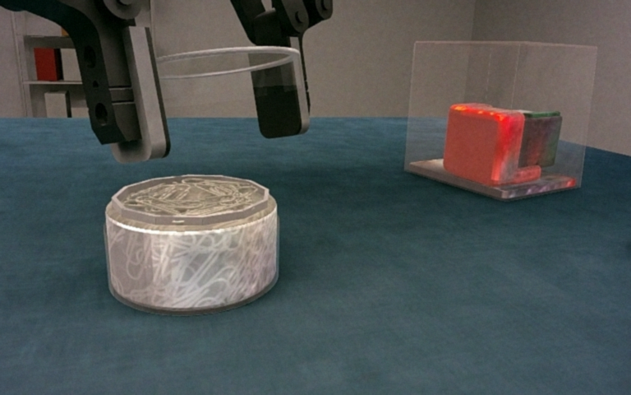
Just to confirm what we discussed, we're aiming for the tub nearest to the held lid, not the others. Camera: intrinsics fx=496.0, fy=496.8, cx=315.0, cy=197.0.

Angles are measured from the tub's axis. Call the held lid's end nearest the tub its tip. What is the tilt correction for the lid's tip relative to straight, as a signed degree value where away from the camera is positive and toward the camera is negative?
+8.9°
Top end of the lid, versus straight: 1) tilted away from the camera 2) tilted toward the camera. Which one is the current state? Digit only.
1
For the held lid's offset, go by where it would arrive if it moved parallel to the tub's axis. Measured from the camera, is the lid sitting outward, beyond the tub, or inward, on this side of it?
Outward
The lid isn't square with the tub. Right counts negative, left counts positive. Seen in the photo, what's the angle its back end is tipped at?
7.7°
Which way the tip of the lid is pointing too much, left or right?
It points too much to the right.
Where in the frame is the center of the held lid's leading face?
(218, 97)
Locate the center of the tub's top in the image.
(193, 192)
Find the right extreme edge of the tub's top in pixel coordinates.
(270, 191)
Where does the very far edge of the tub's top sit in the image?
(195, 174)
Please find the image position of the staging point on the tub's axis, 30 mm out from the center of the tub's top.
(191, 108)
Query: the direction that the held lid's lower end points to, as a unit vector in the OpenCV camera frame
[0.13, 0.98, 0.16]
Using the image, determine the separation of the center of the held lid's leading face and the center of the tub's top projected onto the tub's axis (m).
0.0331 m
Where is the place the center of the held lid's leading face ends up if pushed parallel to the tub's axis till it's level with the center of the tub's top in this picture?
(219, 188)
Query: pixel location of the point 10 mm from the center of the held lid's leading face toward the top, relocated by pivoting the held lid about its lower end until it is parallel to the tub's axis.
(217, 68)
